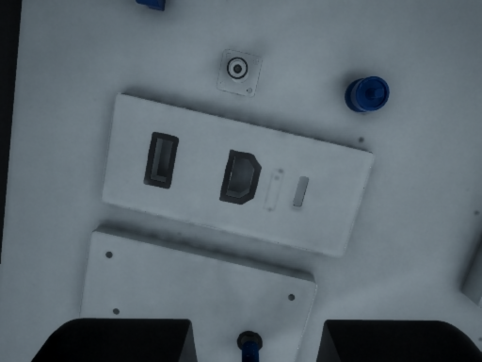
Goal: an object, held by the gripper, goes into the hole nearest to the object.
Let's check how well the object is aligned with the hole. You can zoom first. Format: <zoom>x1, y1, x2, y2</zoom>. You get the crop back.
<zoom>210, 262, 310, 362</zoom>
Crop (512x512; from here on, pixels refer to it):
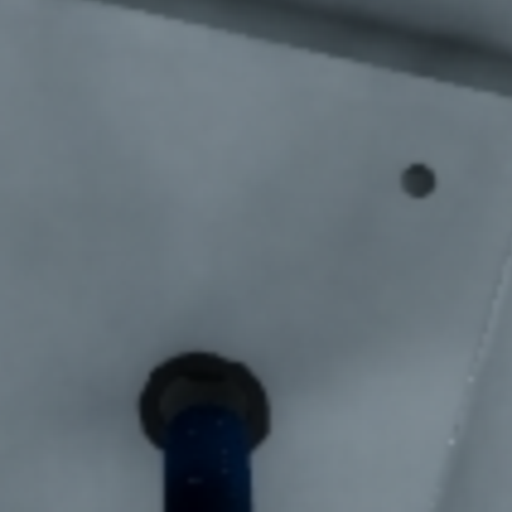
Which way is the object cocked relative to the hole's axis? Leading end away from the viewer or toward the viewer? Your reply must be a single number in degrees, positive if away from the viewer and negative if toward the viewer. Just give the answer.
1
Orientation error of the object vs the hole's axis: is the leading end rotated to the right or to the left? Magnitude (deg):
left, 1 deg
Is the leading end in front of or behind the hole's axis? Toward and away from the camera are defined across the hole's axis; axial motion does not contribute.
behind
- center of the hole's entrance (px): (204, 410)
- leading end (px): (205, 437)
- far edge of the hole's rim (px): (203, 450)
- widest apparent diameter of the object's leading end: 86 px
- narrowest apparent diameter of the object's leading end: 75 px
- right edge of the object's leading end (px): (248, 438)
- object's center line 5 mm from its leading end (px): (206, 473)
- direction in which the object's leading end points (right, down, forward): [0.02, -0.18, 0.98]
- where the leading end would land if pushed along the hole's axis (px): (205, 428)
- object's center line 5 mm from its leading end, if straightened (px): (205, 474)
